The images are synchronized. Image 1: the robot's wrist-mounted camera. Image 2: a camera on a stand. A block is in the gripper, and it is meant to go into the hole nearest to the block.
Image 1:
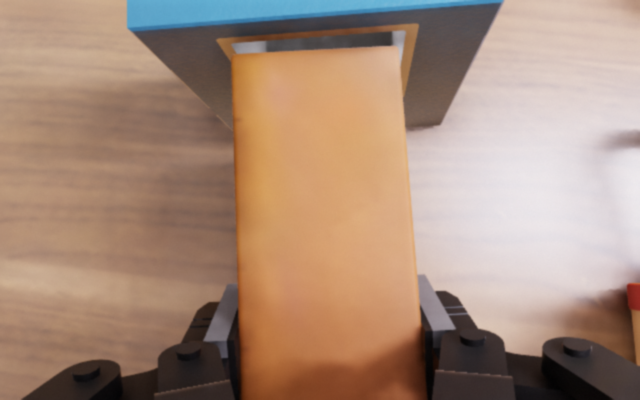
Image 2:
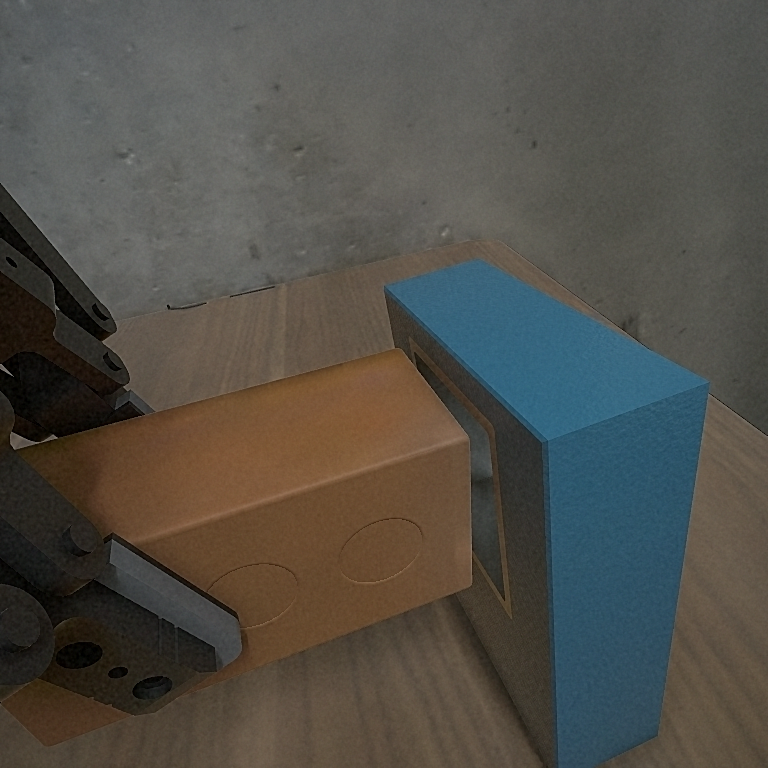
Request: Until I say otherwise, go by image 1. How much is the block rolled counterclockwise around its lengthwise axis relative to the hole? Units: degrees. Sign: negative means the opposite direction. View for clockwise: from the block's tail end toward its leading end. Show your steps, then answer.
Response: Across its leading end, its midline runs from [244, 89] to [387, 82]
Matched to the hole, that would run from [245, 91] to [387, 79]
So it's rolled about 5° clockwise
Final answer: -5
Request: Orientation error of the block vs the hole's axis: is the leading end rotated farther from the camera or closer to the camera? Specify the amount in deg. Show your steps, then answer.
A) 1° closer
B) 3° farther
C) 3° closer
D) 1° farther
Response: If it were straight, the block would be seen about 72° from end-on
It's seen about 69° from end-on
Its tail end leans 72 - 69 = 3° closer to the camera, so its leading end points farther from the camera
Final answer: B
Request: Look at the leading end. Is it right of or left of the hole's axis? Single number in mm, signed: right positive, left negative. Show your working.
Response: Leading end at [315, 85], hole at [325, 72]
Gap along the axis ≈ 4.4 mm
Pushed straight in, it lands at [315, 70]
Its miss has a component of 10.3 px left
Scale that way ≈ 3.54 px/mm
Offset = 10.3 / 3.54 = 2.9 mm
Final answer: -2.9
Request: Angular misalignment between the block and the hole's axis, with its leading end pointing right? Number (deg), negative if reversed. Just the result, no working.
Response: -1
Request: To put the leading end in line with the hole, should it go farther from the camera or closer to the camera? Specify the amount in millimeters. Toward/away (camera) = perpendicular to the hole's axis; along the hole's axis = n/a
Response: farther, 2.2 mm
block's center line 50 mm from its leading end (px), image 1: [325, 265]
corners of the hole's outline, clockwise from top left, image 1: [230, 43], [406, 30], [396, 94], [267, 103]
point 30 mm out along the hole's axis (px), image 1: [330, 177]
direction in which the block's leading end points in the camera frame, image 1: [-0.05, -0.98, 0.17]
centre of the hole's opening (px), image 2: [458, 472]
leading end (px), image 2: [436, 464]
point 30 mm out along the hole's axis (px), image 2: [345, 512]
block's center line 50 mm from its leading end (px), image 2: [240, 527]
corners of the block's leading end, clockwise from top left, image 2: [401, 345], [471, 435], [473, 587], [414, 482]
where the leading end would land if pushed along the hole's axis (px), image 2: [452, 458]
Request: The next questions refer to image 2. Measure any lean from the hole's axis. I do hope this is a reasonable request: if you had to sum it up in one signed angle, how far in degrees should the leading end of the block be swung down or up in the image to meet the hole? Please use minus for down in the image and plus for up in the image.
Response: +2°
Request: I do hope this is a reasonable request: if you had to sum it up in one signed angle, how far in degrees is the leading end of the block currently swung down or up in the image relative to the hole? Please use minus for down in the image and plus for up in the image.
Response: -2°
